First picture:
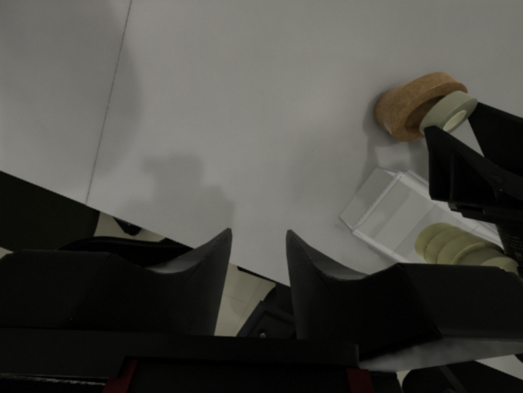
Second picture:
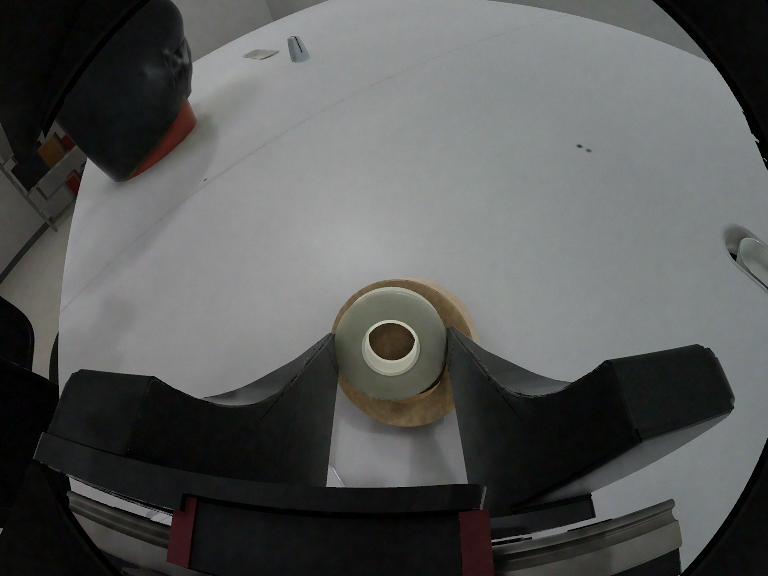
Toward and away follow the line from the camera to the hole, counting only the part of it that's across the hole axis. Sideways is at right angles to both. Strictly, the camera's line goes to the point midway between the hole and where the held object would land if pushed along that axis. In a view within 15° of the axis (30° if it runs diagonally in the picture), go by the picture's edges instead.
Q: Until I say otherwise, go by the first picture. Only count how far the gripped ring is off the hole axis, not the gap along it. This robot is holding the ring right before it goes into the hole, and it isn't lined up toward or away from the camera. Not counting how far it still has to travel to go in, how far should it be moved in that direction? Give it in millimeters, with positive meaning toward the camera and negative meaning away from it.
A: -7.8 mm
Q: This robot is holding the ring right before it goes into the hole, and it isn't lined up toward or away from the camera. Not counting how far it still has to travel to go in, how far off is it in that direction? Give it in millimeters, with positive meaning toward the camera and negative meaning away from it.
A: +7.8 mm
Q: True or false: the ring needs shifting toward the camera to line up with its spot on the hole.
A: False
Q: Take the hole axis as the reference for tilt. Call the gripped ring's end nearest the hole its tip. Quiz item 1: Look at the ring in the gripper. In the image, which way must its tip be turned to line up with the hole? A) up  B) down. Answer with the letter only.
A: A
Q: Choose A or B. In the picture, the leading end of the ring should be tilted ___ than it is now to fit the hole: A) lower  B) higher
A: B
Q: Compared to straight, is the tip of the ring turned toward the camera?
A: Yes
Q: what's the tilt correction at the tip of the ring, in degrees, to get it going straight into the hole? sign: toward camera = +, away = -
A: -14°
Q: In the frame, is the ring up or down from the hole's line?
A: It's up from the line in the frame.
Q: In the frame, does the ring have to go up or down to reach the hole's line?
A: It has to go down in the frame.
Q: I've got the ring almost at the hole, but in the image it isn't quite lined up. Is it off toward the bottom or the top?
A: top
